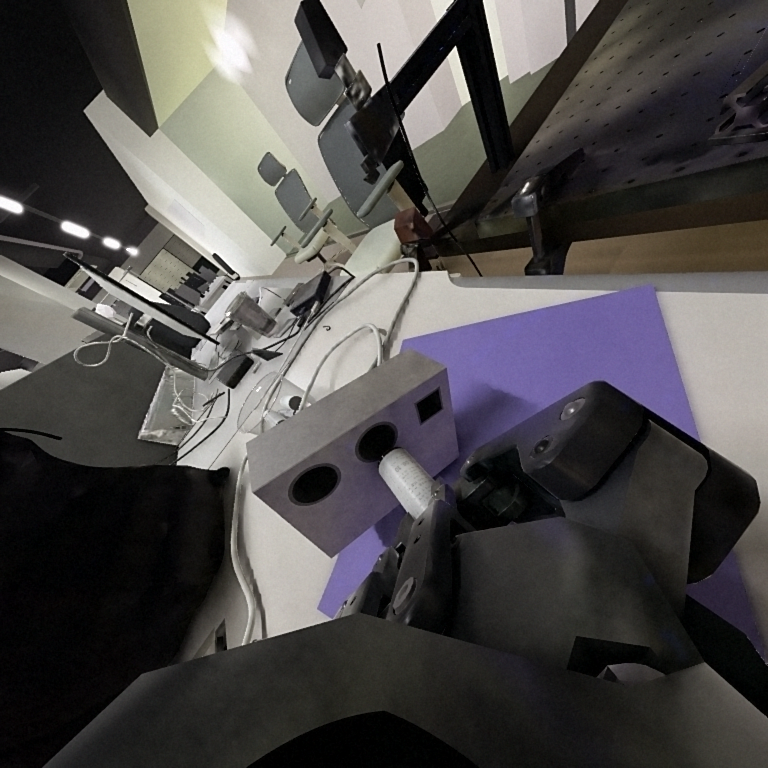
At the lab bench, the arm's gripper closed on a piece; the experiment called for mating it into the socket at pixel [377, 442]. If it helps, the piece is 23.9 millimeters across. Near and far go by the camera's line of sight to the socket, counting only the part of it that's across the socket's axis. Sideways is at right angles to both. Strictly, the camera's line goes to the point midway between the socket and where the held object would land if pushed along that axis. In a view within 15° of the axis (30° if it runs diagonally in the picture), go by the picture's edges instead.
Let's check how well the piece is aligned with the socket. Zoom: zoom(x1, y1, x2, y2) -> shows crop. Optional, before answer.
zoom(330, 420, 450, 540)
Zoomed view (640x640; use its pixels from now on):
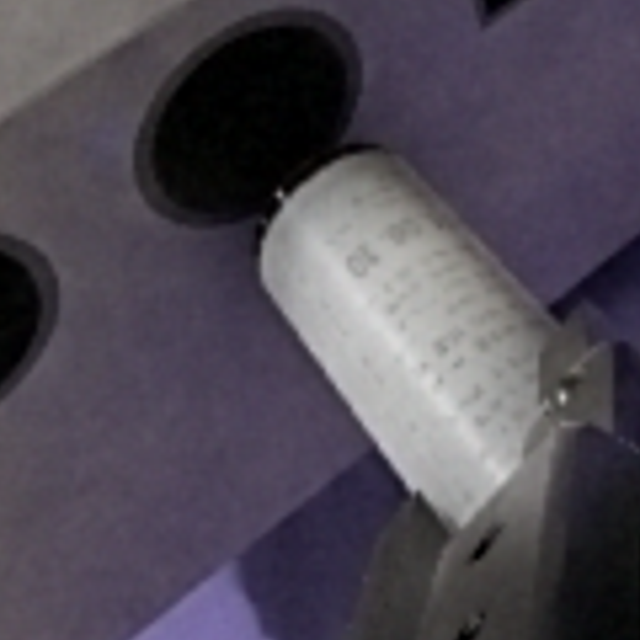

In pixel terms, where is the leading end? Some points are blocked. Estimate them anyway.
(324, 209)

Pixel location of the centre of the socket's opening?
(253, 120)

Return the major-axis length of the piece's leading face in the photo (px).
181 px

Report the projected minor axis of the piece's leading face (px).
108 px

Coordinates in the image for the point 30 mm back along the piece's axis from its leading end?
(464, 380)

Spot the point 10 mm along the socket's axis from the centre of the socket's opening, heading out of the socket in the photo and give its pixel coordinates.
(293, 169)

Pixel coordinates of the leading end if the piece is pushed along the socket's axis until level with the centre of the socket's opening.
(303, 183)

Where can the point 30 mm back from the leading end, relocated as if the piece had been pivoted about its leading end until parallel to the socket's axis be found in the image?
(465, 380)

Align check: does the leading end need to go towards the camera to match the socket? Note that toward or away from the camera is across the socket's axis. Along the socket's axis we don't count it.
yes

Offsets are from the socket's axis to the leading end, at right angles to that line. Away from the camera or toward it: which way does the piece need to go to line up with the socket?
toward

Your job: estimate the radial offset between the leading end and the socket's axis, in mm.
16.3 mm
